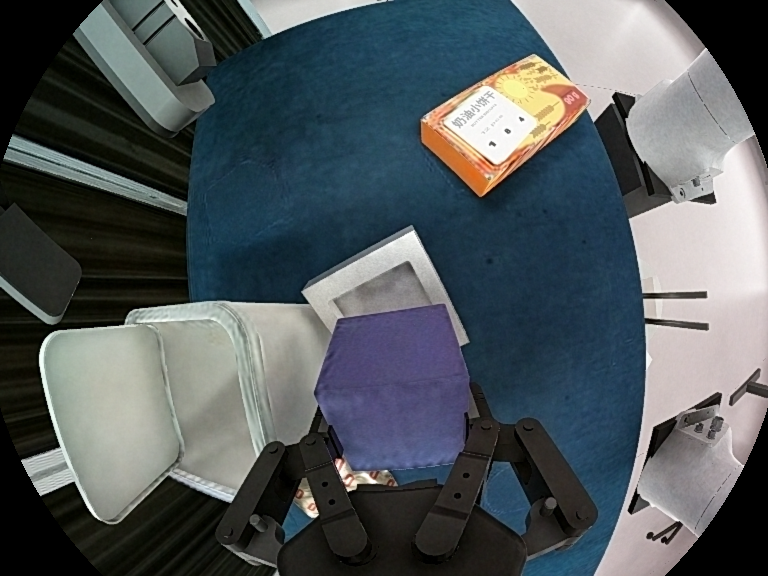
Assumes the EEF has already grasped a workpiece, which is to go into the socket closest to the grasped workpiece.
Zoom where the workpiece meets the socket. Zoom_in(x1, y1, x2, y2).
zoom_in(270, 230, 520, 480)
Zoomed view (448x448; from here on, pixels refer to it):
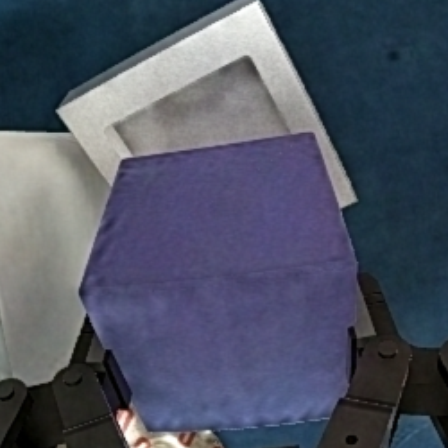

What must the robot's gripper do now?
Roll the workpiece 19 degrees anticlockwise, as seen from its tail end. Shift the workpiece 7 mm to the left and 9 mm toward the viewer. Then slide it straight in.
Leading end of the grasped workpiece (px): [231, 223]
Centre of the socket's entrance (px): [214, 161]
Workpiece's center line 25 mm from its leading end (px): [232, 267]
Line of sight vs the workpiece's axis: 38 degrees
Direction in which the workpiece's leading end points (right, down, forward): [0.03, -0.40, 0.92]
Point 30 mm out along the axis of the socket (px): [213, 199]
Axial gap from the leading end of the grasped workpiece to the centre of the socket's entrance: 34 mm
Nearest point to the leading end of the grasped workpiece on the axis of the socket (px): [213, 205]
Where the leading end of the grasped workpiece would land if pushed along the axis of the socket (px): [229, 178]
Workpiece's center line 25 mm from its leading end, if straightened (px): [233, 266]
